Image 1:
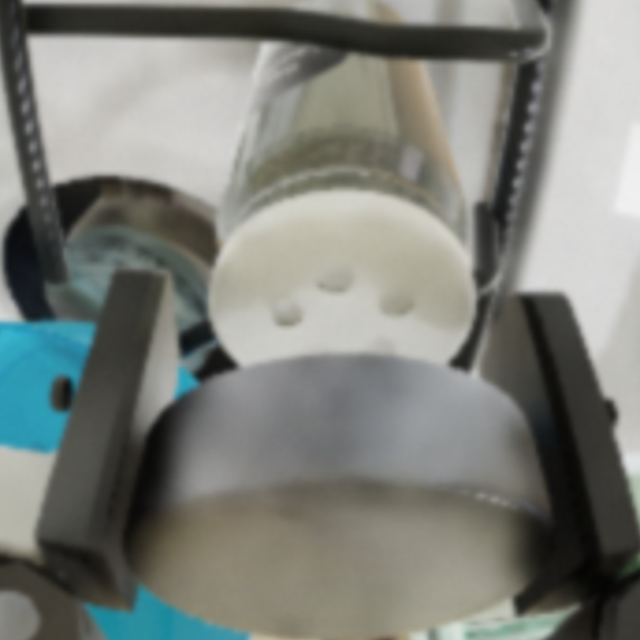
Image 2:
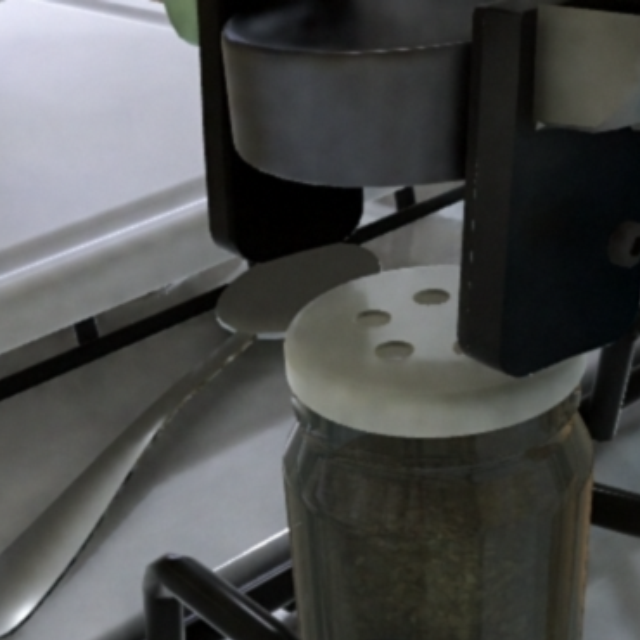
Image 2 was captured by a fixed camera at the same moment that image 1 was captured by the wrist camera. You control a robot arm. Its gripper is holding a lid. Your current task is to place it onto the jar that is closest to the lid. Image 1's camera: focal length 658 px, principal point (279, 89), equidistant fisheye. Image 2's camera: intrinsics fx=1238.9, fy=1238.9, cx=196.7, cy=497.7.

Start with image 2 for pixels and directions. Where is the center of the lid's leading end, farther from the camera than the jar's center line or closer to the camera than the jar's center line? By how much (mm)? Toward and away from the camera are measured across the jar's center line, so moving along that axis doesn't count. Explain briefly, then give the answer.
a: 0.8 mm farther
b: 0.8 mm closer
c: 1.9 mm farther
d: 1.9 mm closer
Image 2: leading end at (417, 124), jar at (432, 323)
Image 1: leading end at (338, 474), jar at (342, 322)
Let g be the gap along the axis, d the offset away from image 2's camera, and s the offset to the right in image 2
s ≈ -1.2 mm
In image 2 it looks 23.5 mm out along the axis: 0.89 g + 0.45 d = 23.5
In image 1 it looks -0.4 mm across the axis (right is positive): 0.67 d - 0.74 s = -0.4
Solving: g = 27.4 mm, d = -1.9 mm
=> d
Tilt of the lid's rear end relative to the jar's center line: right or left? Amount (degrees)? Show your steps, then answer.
Leading end at (417, 124)
10 mm back along its center line: (413, 37)
If it were straight, that would be at (415, 37)
The difference has a component of 1.2 px left
At about 8.94 px/mm, that's 1.2 / 8.94 = 0.1 mm
Its rear end leans asin(0.1 / 10) = 1° that way, so its leading end points right
=> 1 deg left
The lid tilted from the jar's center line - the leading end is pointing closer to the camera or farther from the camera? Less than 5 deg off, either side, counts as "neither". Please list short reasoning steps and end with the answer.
If it were straight, the lid would be seen about 72° from end-on
It's seen about 73° from end-on
Its rear end leans 73 - 72 = 1° farther from the camera, so its leading end points closer to the camera
=> neither
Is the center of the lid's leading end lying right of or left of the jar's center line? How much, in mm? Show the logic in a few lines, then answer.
Leading end at (417, 124), jar at (432, 323)
Gap along the axis ≈ 27.2 mm
Pushed straight on, it lands at (422, 331)
Its miss has a component of 9.5 px left
Scale that way ≈ 7.77 px/mm
Offset = 9.5 / 7.77 = 1.2 mm
=> 1.2 mm left
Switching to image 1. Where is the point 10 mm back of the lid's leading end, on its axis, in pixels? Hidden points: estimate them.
(338, 551)
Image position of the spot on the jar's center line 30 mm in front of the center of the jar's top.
(341, 504)
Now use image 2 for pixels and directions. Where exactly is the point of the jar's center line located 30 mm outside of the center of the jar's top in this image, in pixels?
(427, 95)
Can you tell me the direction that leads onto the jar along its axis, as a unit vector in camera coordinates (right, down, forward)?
[0.12, 0.82, 0.55]
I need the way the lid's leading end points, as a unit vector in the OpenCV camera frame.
[0.14, 0.83, 0.54]
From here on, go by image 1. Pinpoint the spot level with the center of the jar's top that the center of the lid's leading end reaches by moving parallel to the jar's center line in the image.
(339, 311)
